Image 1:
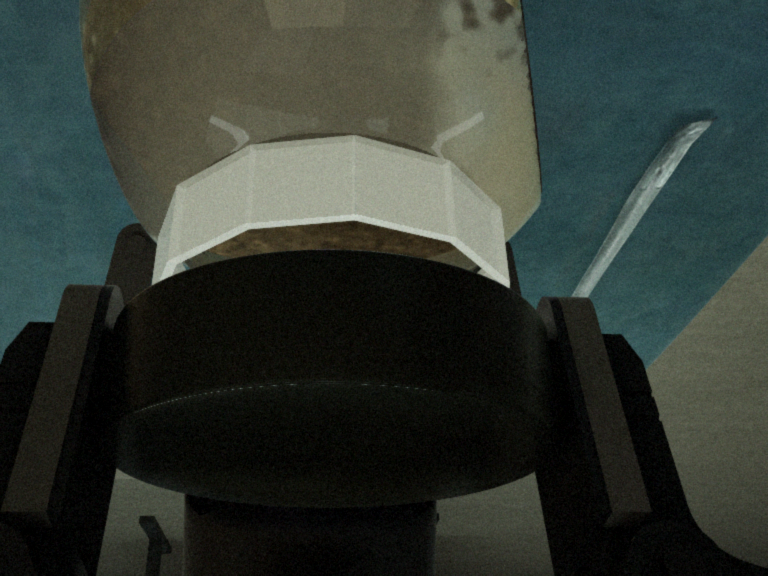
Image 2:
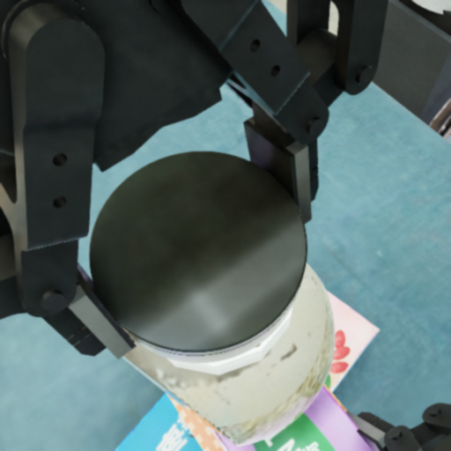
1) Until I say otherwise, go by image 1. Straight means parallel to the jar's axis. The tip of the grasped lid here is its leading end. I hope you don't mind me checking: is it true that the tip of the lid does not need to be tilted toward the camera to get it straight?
Yes
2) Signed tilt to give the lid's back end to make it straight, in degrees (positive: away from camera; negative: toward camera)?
-4°
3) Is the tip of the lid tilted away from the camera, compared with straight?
No
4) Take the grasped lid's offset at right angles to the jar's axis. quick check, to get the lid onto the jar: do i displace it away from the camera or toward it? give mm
away from the camera, 3.6 mm
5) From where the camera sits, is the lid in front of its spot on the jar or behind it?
in front
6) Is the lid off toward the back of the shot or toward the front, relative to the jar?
Toward the front
